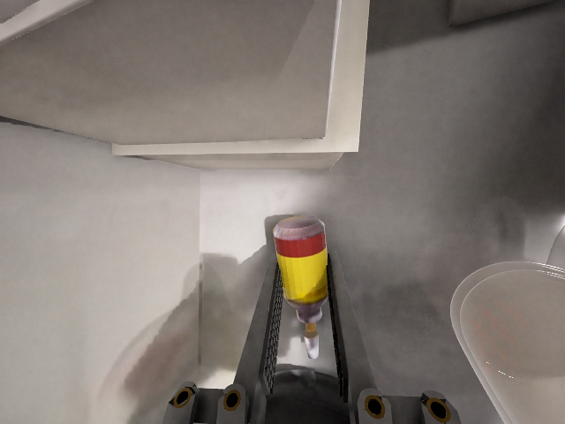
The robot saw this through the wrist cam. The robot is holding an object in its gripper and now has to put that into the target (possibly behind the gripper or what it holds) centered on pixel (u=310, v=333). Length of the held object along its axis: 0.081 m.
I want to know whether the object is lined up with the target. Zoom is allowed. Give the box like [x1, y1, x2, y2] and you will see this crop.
[260, 260, 360, 360]
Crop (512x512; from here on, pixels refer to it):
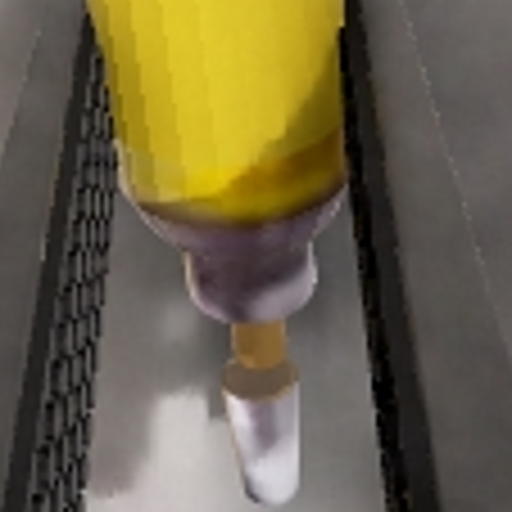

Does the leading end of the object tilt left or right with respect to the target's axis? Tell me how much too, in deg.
Right, 1°

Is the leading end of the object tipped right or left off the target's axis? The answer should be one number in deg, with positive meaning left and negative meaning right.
-1

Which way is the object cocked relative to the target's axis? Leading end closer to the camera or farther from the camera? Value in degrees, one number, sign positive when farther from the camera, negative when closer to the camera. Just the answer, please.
7

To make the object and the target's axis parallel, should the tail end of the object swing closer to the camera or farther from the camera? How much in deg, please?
Farther, 7°

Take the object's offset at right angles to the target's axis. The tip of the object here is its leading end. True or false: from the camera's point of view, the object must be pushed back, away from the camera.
False

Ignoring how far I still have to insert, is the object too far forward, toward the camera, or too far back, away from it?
It's too far back.

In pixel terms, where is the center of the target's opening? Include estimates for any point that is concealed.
(258, 375)

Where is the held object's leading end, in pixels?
(260, 349)

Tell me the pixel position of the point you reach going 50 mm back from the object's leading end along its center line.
(220, 28)

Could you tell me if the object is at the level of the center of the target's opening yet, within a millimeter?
Yes

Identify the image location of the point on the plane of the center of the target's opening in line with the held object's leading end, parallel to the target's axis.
(261, 354)

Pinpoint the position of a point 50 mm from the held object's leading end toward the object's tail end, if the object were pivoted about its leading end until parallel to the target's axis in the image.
(225, 8)

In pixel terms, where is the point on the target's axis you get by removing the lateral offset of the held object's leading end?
(258, 370)
